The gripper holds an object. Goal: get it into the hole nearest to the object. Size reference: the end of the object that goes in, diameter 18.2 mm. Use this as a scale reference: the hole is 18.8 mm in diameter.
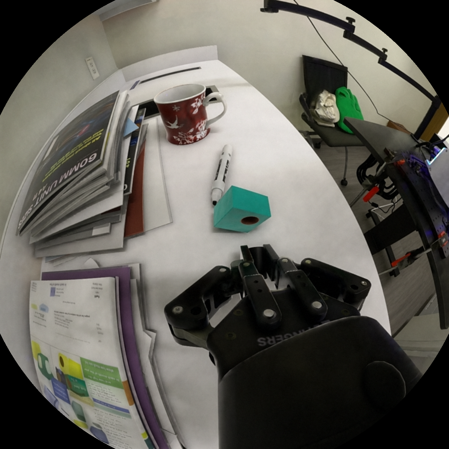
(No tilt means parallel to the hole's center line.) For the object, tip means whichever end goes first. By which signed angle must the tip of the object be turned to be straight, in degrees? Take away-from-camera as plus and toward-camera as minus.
+10.7°
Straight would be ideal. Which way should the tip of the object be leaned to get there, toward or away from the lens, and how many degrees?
Away from the lens, 10.7°
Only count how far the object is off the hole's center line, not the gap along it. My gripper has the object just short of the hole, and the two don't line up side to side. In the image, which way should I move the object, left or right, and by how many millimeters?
Left, 3.5 mm
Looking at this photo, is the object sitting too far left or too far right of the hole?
It's sitting too far right.
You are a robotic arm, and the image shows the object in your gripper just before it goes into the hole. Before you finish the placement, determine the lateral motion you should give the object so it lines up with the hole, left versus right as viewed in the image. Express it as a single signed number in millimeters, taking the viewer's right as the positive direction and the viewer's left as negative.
-3.5 mm
